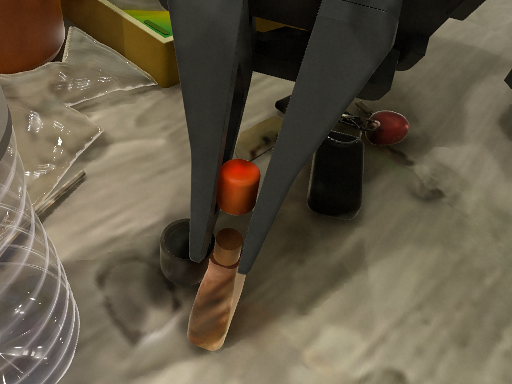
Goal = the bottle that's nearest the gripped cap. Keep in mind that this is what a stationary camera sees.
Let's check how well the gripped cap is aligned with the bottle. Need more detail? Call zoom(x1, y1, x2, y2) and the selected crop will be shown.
zoom(190, 140, 310, 260)
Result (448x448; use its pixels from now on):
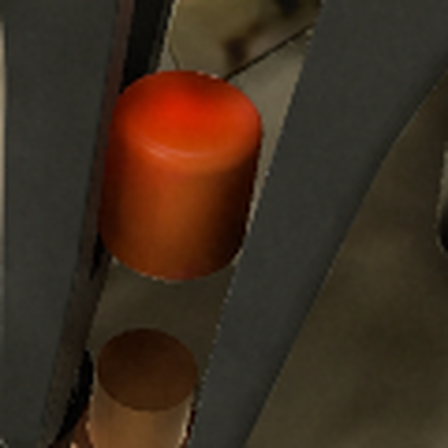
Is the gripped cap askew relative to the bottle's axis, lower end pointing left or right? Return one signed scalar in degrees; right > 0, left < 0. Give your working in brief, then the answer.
Lower end at (169, 232)
10 mm back along its center line: (184, 144)
If it were straight, that would be at (185, 149)
The difference has a component of 1.6 px left
At about 12.66 px/mm, that's 1.6 / 12.66 = 0.1 mm
Its tail end leans asin(0.1 / 10) = 1° that way, so its lower end points right
So: 1
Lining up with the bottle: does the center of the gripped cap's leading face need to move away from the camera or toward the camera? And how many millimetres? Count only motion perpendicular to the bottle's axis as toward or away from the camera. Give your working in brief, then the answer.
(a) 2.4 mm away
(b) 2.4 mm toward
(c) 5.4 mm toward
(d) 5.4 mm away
Lower end at (169, 232), bottle at (147, 369)
Gap along the axis ≈ 16.1 mm
Pushed straight on, it lands at (148, 348)
Its miss has a component of 21.1 px away from the camera
Scale that way ≈ 8.84 px/mm
Offset = 21.1 / 8.84 = 2.4 mm
So: b
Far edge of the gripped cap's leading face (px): (179, 182)
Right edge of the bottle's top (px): (198, 378)
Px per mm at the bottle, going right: 11.1
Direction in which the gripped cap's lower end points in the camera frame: [-0.15, 0.72, 0.68]
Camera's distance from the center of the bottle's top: 13.6 cm
